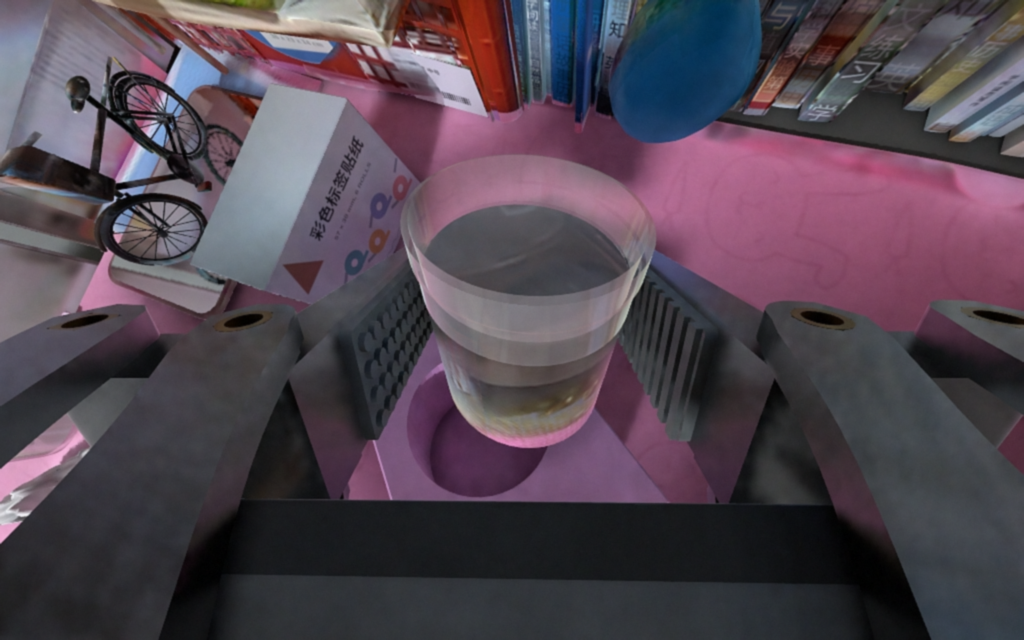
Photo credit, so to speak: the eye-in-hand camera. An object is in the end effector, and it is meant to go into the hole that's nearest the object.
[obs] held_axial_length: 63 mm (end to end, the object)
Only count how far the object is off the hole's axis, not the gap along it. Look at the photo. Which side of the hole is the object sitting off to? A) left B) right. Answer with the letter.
B

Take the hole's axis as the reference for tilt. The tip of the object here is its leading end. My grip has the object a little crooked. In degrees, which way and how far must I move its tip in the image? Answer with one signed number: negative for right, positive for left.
-3°

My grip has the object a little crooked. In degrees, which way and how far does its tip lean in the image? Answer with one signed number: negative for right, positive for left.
3°

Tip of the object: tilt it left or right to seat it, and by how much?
Right by 3°

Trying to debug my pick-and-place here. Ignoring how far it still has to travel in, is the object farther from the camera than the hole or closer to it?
Farther
